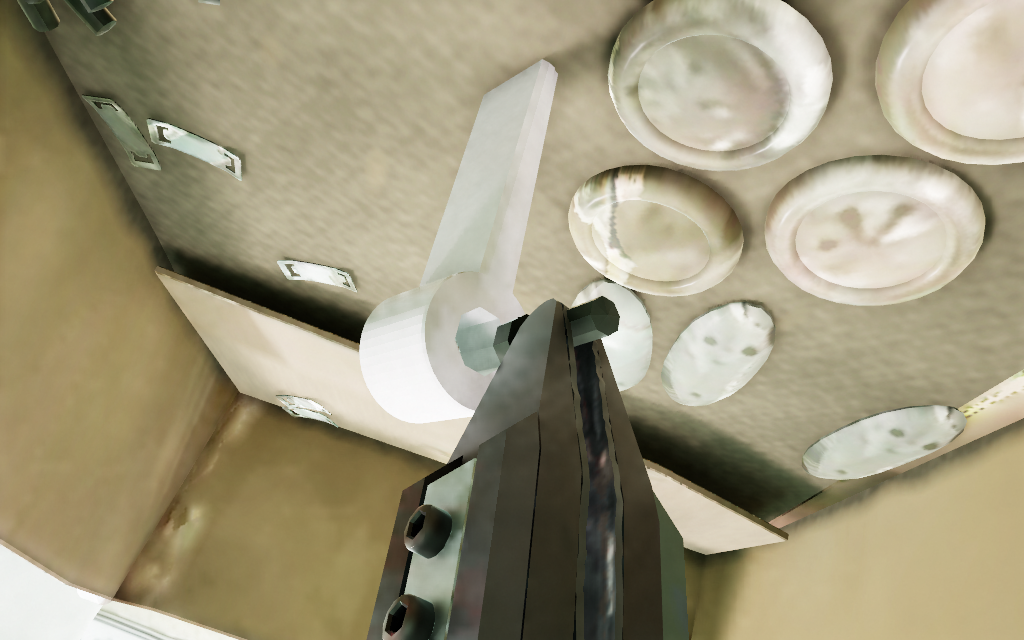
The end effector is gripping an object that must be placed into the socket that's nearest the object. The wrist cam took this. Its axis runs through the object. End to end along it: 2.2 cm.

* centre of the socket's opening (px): [482, 341]
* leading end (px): [515, 346]
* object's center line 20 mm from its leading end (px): [598, 318]
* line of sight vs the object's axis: 40 degrees
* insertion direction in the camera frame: [-0.68, 0.18, 0.71]
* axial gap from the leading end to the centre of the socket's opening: 7.0 mm
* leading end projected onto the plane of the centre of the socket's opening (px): [487, 352]
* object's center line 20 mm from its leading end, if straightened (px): [608, 325]

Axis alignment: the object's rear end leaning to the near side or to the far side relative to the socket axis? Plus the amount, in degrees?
near side, 5 degrees

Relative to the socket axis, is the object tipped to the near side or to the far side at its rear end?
near side

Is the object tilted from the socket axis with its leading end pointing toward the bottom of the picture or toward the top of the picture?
down

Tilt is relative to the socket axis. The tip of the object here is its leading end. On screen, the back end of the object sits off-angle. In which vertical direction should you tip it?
Down
